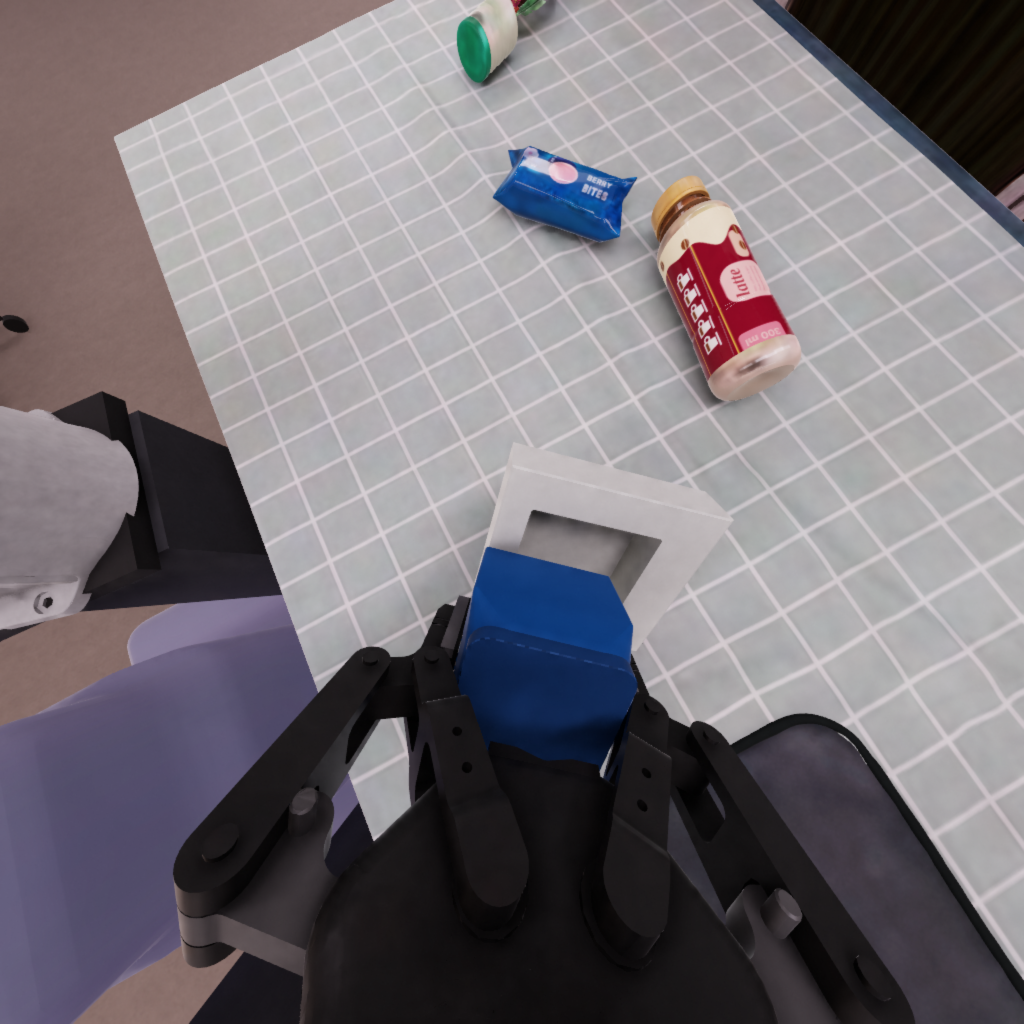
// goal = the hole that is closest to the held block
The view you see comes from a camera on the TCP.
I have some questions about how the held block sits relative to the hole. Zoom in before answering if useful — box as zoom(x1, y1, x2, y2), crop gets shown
zoom(320, 470, 740, 890)
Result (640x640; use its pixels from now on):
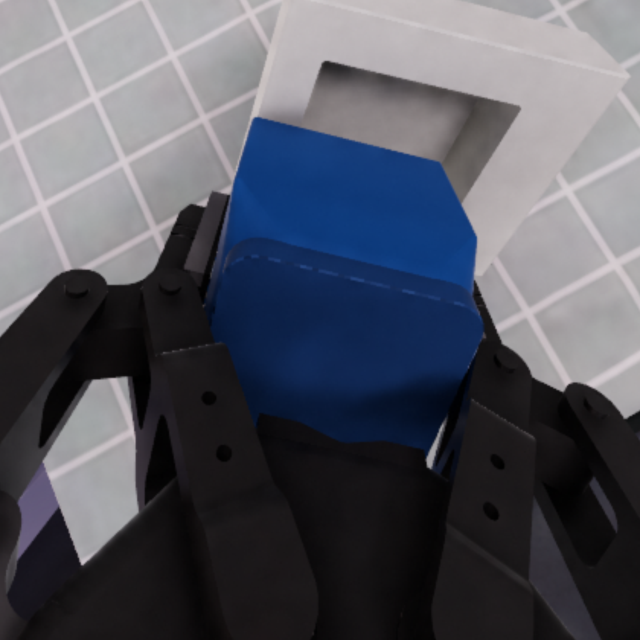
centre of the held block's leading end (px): (323, 220)
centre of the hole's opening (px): (388, 160)
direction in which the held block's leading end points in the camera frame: [0.04, -0.30, 0.95]
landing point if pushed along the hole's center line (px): (321, 195)
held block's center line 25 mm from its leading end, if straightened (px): (325, 288)

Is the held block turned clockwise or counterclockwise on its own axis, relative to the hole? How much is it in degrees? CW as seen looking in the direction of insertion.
1 degree counterclockwise

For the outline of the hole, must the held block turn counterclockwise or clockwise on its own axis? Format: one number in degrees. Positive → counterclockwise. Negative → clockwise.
-1

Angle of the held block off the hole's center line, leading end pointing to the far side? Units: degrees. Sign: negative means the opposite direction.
15

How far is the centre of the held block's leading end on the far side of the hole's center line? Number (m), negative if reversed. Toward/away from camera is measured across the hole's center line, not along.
0.0132

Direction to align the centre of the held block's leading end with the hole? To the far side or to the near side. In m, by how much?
0.0132 m to the near side
